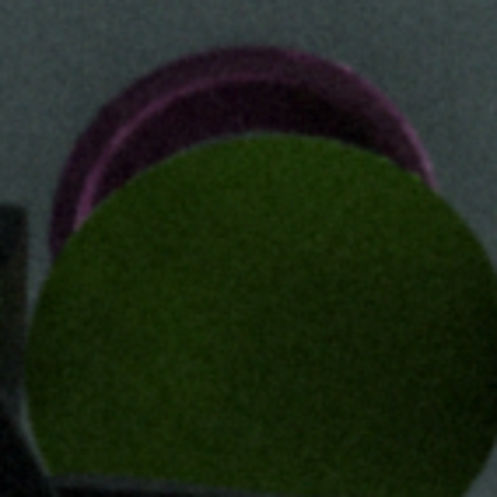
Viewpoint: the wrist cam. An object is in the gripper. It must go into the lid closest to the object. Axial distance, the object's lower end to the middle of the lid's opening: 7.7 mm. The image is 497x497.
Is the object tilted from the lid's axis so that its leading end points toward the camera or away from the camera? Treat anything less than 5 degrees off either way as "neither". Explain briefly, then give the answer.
If it were straight, the object would be seen about 16° from end-on
It's seen about 13° from end-on
Its tail end leans 16 - 13 = 3° toward the camera, so its leading end points away from the camera
Answer: neither

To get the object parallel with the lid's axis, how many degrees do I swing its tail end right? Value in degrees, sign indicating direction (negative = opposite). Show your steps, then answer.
Leading end at (251, 272)
30 mm back along its center line: (251, 334)
If it were straight, that would be at (256, 352)
The difference has a component of 4.1 px left
At about 9.4 px/mm, that's 4.1 / 9.4 = 0.4 mm
Its tail end leans asin(0.4 / 30) = 1° that way, so its leading end points right
Answer: +1

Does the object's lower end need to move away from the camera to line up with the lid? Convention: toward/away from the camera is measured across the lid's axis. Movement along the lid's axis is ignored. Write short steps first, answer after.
Leading end at (251, 272), lid at (245, 234)
Gap along the axis ≈ 7.7 mm
Pushed straight in, it lands at (250, 255)
Its miss has a component of 21.1 px away from the camera
Scale that way ≈ 7.51 px/mm
Offset = 21.1 / 7.51 = 2.8 mm
Answer: no
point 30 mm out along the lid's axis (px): (248, 305)
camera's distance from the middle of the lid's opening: 21.2 cm
